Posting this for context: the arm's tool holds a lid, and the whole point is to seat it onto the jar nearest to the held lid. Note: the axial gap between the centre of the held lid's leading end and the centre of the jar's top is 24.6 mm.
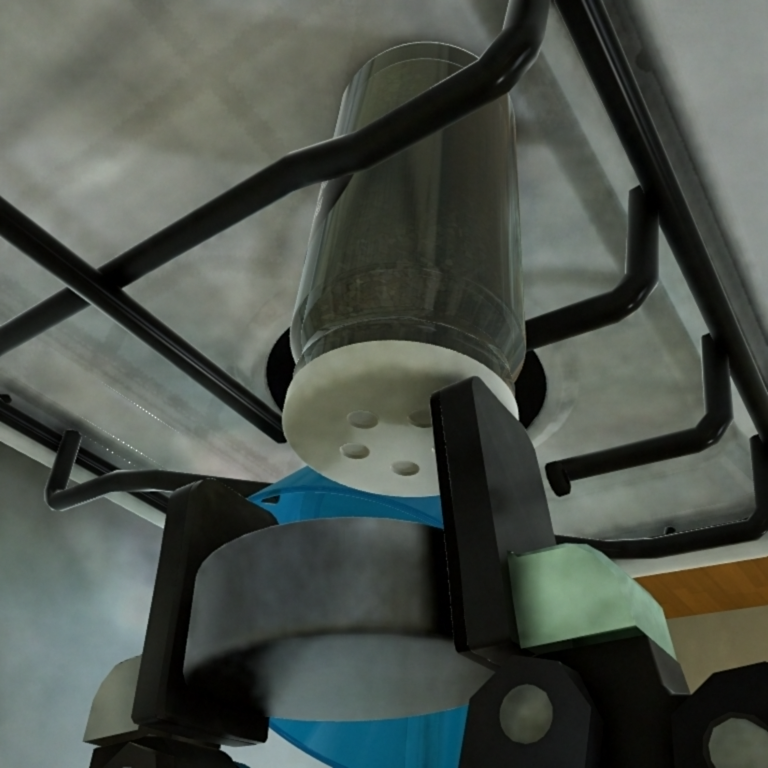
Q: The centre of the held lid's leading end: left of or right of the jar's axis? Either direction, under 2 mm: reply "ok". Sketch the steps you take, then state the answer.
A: Leading end at x=350, y=583, jar at x=398, y=442
Gap along the axis ≈ 24.6 mm
Pushed straight on, it lands at x=367, y=441
Its miss has a component of 31.7 px left
Scale that way ≈ 6.03 px/mm
Offset = 31.7 / 6.03 = 5.3 mm
Final answer: Left
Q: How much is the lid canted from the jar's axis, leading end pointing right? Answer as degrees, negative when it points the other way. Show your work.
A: Leading end at x=350, y=583
10 mm back along its center line: x=350, y=654
If it were straight, that would be at x=342, y=654
The difference has a component of 8.1 px right
At about 7.34 px/mm, that's 8.1 / 7.34 = 1.1 mm
Its tail end leans asin(1.1 / 10) = 6° that way, so its leading end points left
Final answer: -6
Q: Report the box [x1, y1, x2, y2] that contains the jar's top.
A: [283, 368, 519, 500]
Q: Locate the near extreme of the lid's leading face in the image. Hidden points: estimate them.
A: x=353, y=513
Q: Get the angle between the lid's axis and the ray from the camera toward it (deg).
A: 68 degrees
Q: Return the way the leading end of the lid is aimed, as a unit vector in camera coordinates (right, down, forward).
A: [-0.03, -0.79, 0.61]
